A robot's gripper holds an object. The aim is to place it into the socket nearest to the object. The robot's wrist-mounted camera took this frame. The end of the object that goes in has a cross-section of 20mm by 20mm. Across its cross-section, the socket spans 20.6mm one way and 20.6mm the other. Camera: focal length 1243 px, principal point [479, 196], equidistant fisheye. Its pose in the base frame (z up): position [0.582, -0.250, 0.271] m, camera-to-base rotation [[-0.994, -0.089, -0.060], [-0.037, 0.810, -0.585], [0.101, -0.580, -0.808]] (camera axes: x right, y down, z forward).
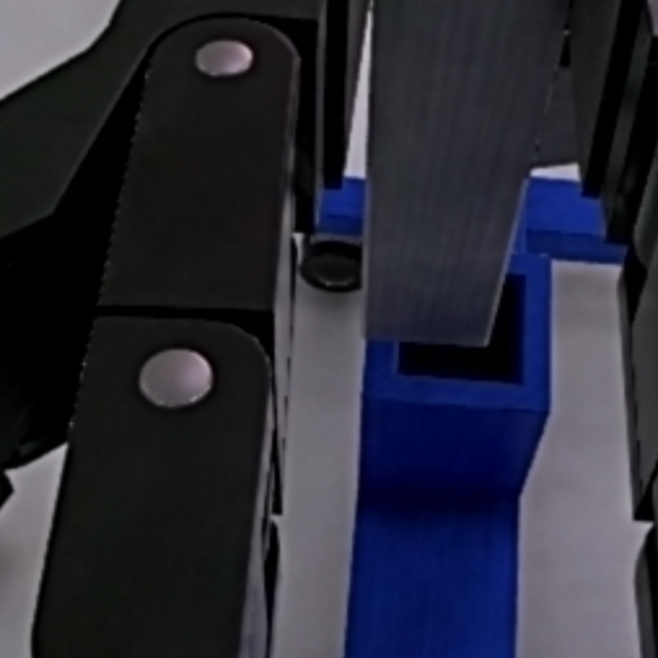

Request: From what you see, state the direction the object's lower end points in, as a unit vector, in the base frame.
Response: [0.00, -0.08, -1.00]
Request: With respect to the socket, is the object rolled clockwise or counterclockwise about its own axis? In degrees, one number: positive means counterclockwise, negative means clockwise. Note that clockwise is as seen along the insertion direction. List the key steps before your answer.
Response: Across its lower end, its midline runs from [364, 284] to [489, 292]
Matched to the socket, that would run from [364, 283] to [489, 293]
So it's rolled about 1° counterclockwise
=> 1
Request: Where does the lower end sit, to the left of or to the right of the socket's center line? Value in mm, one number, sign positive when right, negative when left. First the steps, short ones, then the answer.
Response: Lower end at [427, 288], socket at [460, 324]
Gap along the axis ≈ 17.9 mm
Pushed straight in, it lands at [420, 342]
Its miss has a component of 36.9 px left
Scale that way ≈ 5.79 px/mm
Offset = 36.9 / 5.79 = 6.4 mm
=> -6.4
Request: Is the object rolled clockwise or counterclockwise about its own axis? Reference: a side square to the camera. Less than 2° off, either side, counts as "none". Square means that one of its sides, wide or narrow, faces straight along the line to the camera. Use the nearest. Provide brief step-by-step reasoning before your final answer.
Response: Across its lower end, its midline runs from [364, 284] to [489, 292]
Square to the camera, that would run from [364, 280] to [489, 296]
So it's rolled about 4° counterclockwise
=> Counterclockwise
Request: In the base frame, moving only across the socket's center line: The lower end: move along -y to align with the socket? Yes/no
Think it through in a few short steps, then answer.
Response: Move right ≈ 6.4 mm, along [-1.00, 0.08, 0.00]
Move to the far side ≈ 4.9 mm, along [-0.08, -1.00, 0.00]
y: 6.4 × 0.08 + 4.9 × -1.0 = -4.4 mm
=> Yes
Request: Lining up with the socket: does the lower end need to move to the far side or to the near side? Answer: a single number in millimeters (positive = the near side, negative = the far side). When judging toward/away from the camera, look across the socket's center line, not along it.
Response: -4.9
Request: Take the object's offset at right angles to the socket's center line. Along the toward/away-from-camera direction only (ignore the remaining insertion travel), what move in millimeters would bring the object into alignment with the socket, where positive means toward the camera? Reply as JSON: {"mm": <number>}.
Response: {"mm": -4.9}
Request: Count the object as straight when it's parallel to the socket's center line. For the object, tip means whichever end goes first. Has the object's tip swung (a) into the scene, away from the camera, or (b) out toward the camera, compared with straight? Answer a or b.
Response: a
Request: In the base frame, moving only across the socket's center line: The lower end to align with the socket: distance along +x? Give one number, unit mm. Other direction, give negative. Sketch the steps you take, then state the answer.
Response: Move right ≈ 6.4 mm, along [-1.00, 0.08, 0.00]
Move to the far side ≈ 4.9 mm, along [-0.08, -1.00, 0.00]
x: 6.4 × -1.0 + 4.9 × -0.08 = -6.8 mm
=> -6.8
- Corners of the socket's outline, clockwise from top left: [403, 267], [522, 277], [519, 383], [394, 373]
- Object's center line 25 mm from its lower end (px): [437, 208]
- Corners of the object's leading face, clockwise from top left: [368, 229], [490, 238], [488, 349], [360, 341]
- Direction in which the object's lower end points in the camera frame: [-0.10, 0.52, 0.85]
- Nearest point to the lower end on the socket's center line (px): [470, 269]
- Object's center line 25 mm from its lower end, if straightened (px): [438, 197]
